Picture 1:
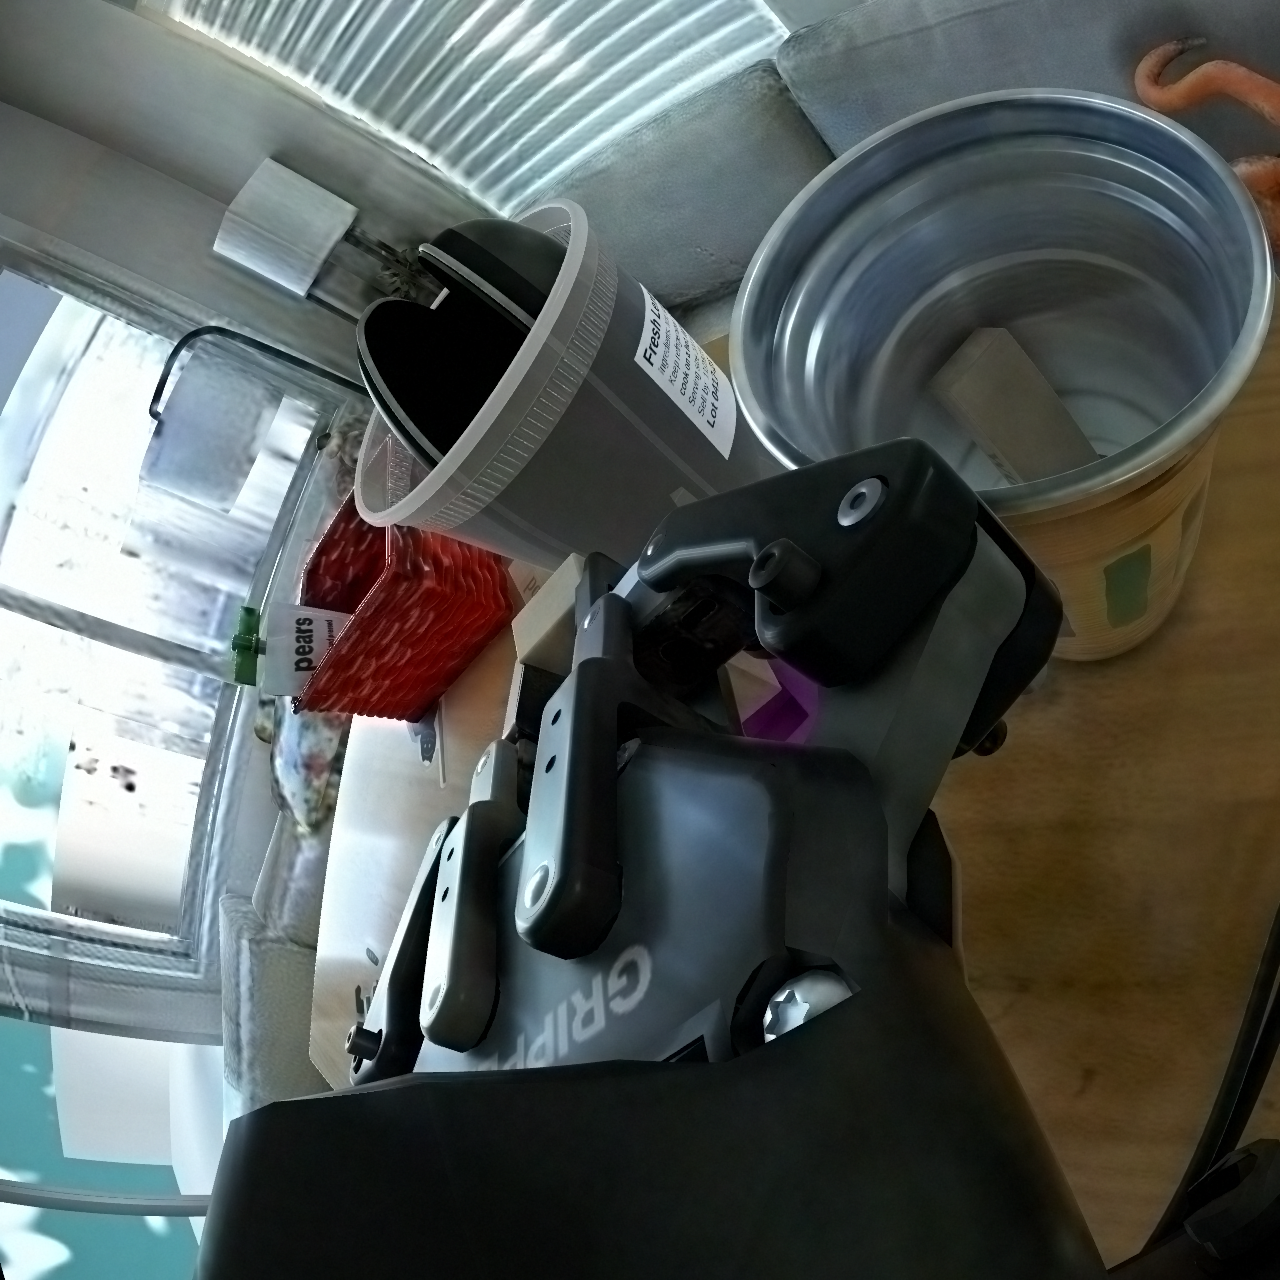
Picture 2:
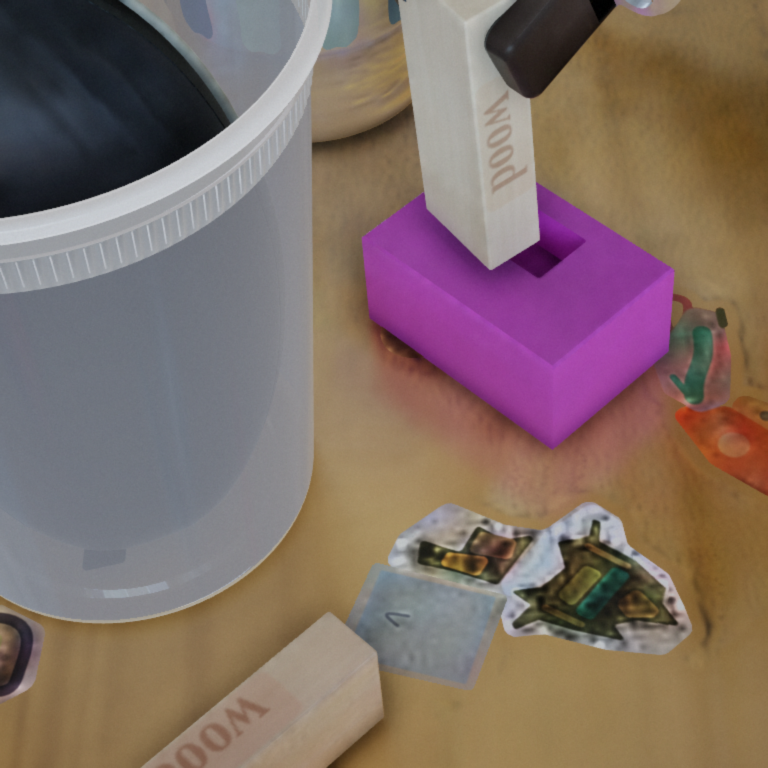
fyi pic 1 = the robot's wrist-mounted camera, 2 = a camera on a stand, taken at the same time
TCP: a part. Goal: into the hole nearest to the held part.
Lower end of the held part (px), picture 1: [743, 697]
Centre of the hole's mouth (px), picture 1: [764, 729]
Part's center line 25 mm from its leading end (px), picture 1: [690, 673]
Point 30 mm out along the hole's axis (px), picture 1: [706, 708]
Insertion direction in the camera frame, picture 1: [0.67, 0.29, 0.68]
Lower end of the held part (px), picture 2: [482, 224]
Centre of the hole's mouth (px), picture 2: [520, 231]
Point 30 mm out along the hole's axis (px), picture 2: [518, 136]
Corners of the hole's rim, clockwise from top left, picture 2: [453, 222], [501, 186], [587, 240], [538, 278]
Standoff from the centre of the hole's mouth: 6.9 mm
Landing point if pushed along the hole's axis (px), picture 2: [483, 245]
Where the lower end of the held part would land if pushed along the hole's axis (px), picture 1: [755, 702]

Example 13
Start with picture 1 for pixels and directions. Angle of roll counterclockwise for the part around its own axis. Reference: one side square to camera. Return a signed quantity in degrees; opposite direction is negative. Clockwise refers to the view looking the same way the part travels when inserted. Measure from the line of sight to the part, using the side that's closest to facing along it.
-33

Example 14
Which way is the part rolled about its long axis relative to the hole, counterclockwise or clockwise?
Clockwise

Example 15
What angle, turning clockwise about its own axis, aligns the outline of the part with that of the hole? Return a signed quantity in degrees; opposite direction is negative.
-10

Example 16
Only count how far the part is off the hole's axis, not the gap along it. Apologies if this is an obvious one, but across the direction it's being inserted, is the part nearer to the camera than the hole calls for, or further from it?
further

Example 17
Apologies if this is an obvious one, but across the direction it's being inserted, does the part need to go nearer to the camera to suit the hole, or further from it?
nearer

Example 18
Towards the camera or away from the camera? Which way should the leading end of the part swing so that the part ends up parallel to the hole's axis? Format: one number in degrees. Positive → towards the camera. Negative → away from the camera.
-4

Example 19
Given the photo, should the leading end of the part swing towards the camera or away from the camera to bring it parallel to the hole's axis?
Away

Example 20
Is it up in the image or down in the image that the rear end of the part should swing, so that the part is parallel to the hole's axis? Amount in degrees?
2° down

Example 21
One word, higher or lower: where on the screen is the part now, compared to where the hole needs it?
higher

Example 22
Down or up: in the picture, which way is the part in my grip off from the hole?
up
